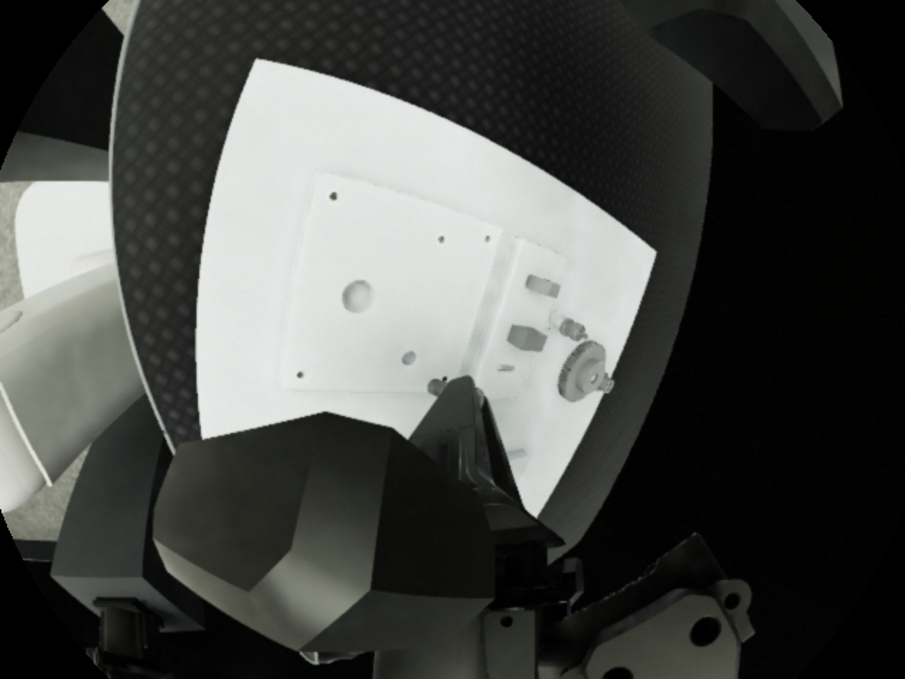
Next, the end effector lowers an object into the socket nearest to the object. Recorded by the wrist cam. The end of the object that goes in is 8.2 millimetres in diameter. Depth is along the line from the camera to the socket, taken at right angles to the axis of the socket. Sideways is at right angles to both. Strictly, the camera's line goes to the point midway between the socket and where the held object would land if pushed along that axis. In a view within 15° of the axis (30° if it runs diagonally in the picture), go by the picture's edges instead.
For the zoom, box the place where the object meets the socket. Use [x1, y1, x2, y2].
[330, 290, 480, 440]
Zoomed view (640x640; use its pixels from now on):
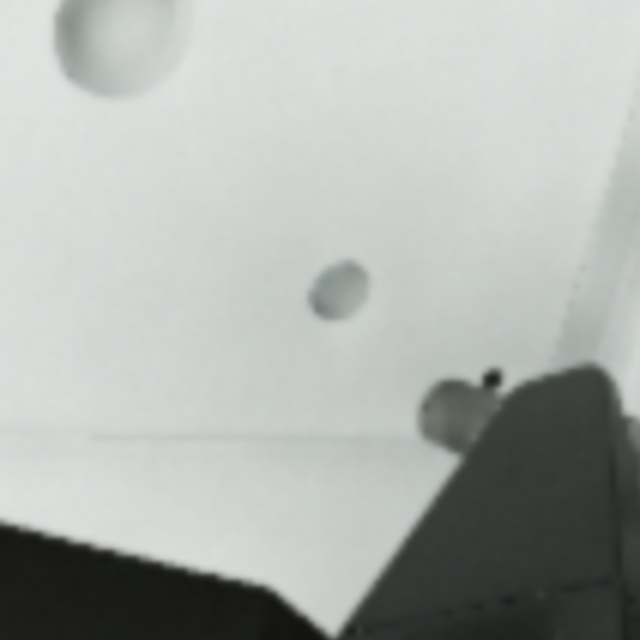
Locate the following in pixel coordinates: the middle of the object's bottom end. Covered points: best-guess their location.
(443, 410)
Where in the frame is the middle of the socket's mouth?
(341, 292)
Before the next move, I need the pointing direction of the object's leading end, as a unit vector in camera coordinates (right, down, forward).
[-0.71, -0.16, 0.68]
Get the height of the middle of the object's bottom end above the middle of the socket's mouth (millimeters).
31.7
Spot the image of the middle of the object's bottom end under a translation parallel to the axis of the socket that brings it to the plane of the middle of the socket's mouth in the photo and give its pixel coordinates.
(335, 294)
